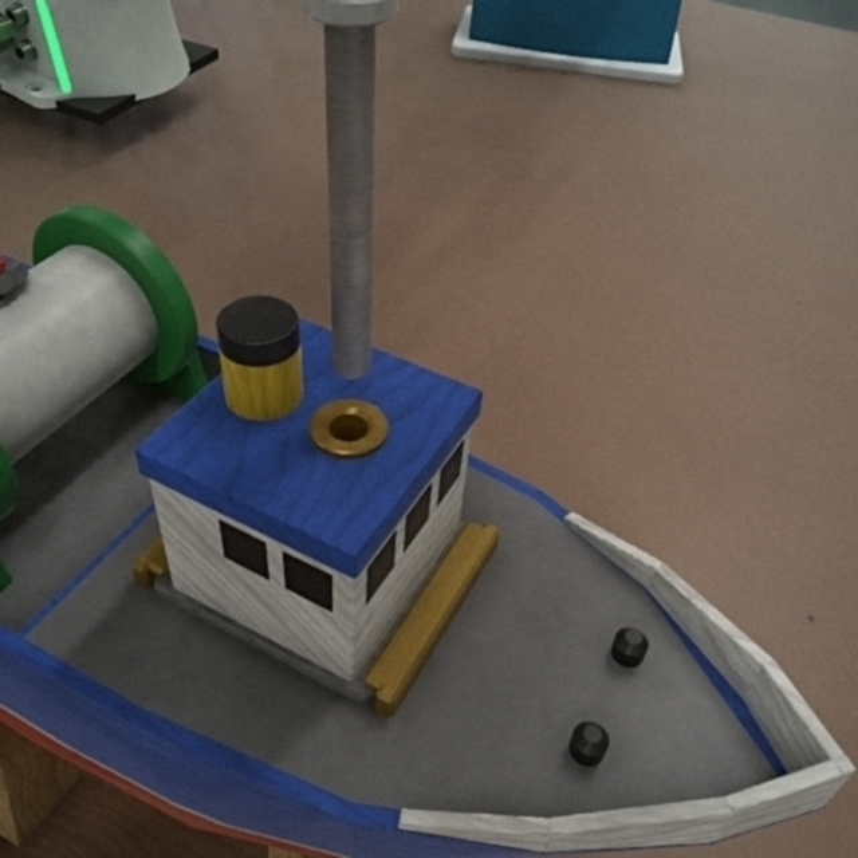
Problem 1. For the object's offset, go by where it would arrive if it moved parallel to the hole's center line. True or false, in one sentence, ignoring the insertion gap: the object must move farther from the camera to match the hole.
False, it must not move farther from the camera.

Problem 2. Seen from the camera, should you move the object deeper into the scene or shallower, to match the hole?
Shallower

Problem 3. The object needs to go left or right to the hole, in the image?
Left

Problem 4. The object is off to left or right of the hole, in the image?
Right

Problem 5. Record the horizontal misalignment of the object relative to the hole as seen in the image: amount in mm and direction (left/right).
0.7 mm right
